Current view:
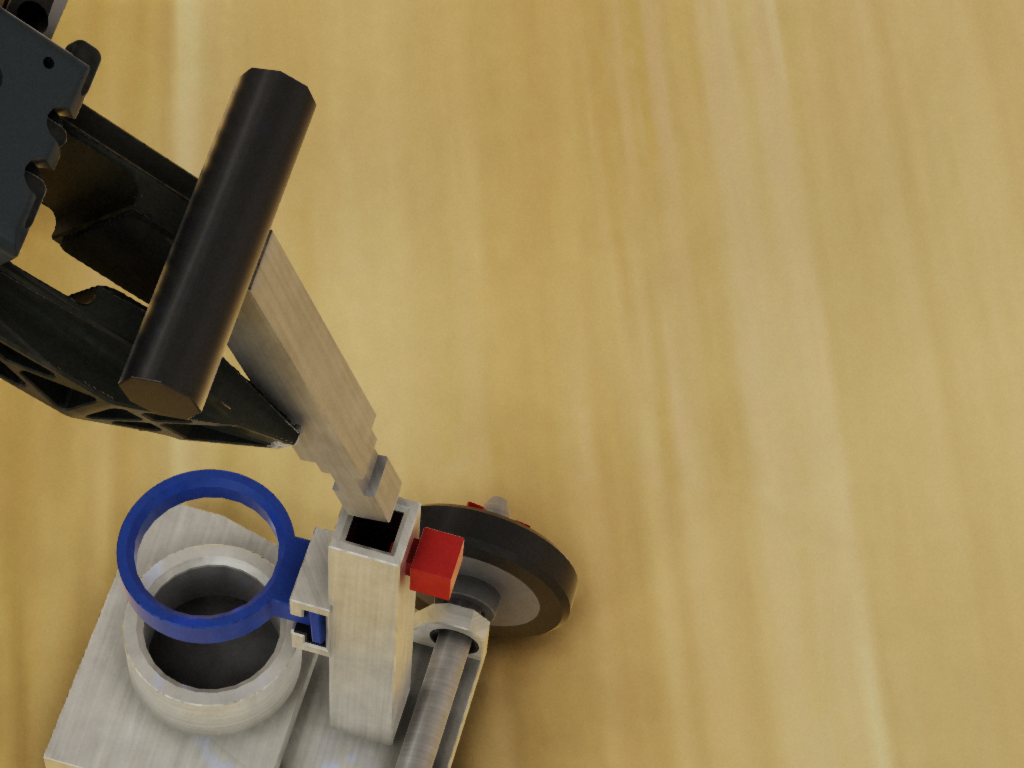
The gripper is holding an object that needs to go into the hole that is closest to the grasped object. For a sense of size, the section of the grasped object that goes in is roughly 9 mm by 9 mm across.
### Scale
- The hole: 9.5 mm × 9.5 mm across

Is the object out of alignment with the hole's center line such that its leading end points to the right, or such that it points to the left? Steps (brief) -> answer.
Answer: Leading end at (379, 506)
50 mm back along its center line: (309, 388)
If it were straight, that would be at (383, 381)
The difference has a component of 74.5 px to the left
At about 5.51 px/mm, that's 74.5 / 5.51 = 13.5 mm
Its tail end leans asin(13.5 / 50) = 16° that way, so its leading end points to the right
Final answer: Right

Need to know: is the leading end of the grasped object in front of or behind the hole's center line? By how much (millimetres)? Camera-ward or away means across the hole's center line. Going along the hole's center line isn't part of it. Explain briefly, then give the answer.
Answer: Leading end at (379, 506), hole at (374, 524)
Gap along the axis ≈ 2.9 mm
Pushed straight in, it lands at (379, 513)
Its miss has a component of 11.3 px away from the viewer
Scale that way ≈ 4.48 px/mm
Offset = 11.3 / 4.48 = 2.5 mm
Final answer: Behind, 2.5 mm

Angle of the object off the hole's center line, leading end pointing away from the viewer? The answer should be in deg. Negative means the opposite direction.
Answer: 1

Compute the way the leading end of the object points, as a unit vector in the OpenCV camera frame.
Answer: [0.21, 0.47, 0.86]

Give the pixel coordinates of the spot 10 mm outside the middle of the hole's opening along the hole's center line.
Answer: (375, 501)

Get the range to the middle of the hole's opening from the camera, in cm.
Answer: 50.8 cm

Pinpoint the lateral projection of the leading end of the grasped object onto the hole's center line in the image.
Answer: (375, 517)
